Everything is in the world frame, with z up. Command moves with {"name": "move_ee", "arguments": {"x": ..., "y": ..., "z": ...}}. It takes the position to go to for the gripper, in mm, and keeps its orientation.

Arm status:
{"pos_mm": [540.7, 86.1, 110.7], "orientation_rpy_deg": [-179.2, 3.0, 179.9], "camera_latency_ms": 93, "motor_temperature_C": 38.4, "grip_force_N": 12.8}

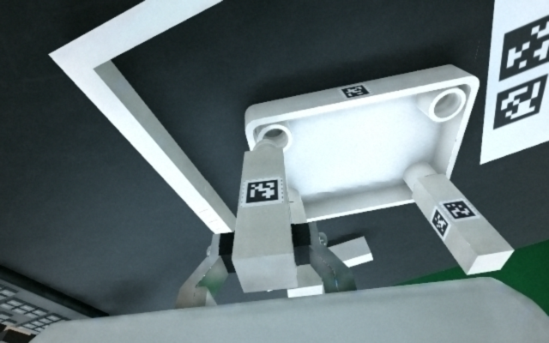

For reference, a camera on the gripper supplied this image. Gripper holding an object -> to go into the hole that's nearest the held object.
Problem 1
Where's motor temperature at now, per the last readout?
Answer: 38.4 C
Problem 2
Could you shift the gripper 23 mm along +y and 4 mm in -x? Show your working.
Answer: Now at [540.7, 86.1, 110.7]
Move by [-4.0, 23.0, 0.0]
x: 540.7 - 4.0 = 536.7
y: 86.1 + 23.0 = 109.1
z: 110.7 + 0.0 = 110.7
Answer: {"name": "move_ee", "arguments": {"x": 536.7, "y": 109.1, "z": 110.7}}
